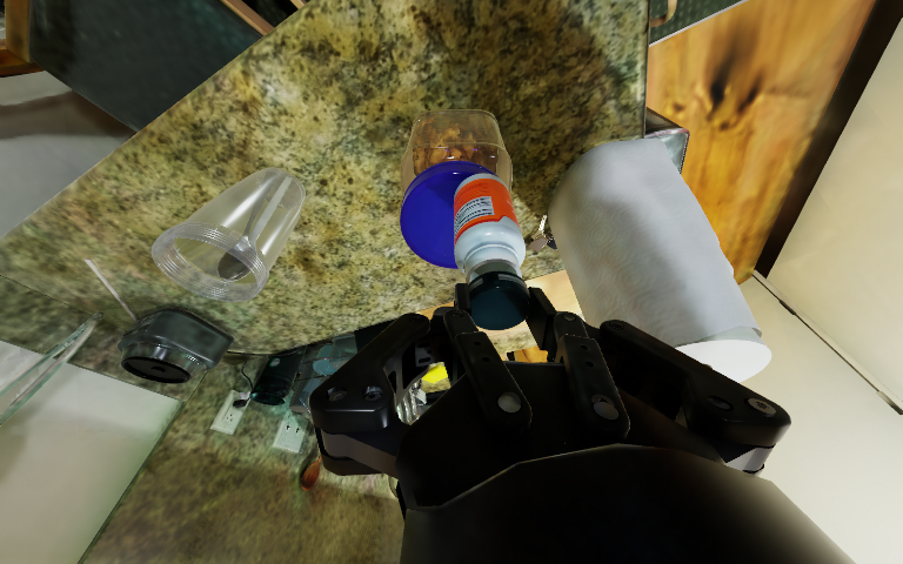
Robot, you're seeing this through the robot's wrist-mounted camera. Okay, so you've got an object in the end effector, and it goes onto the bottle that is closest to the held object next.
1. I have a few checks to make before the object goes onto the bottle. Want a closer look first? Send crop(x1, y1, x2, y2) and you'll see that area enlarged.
crop(460, 230, 580, 350)
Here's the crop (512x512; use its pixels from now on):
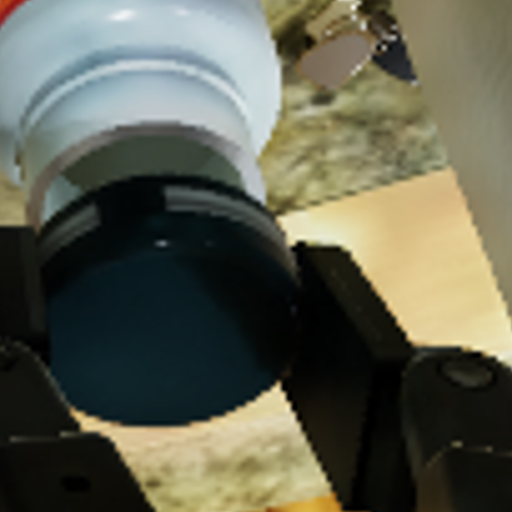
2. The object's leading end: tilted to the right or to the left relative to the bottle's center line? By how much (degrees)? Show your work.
Leading end at [155, 274]
10 mm back along its center line: [162, 324]
If it were straight, that would be at [163, 327]
The difference has a component of 0.0 px to the right
At about 7.25 px/mm, that's 0.0 / 7.25 = 0.0 mm
Its rear end leans asin(0.0 / 10) = 0° that way
Final answer: 0°
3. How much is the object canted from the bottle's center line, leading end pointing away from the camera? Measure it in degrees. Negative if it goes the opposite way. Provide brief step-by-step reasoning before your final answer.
If it were straight, the object would be seen about 49° from end-on
It's seen about 45° from end-on
Its rear end leans 49 - 45 = 4° nearer to the camera, so its leading end points further from the camera
Final answer: 4
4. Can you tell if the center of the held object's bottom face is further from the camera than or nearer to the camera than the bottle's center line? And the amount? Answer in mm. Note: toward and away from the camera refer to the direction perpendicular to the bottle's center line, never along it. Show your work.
Leading end at [155, 274], bottle at [144, 211]
Gap along the axis ≈ 12.3 mm
Pushed straight on, it lands at [146, 213]
Its miss has a component of 2.7 px further from the camera
Scale that way ≈ 4.53 px/mm
Offset = 2.7 / 4.53 = 0.6 mm
Final answer: 0.6 mm further
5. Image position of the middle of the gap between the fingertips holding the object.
[155, 291]
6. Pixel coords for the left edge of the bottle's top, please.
[26, 228]
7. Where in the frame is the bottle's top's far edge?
[155, 287]
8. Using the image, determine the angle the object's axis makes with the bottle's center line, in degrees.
4
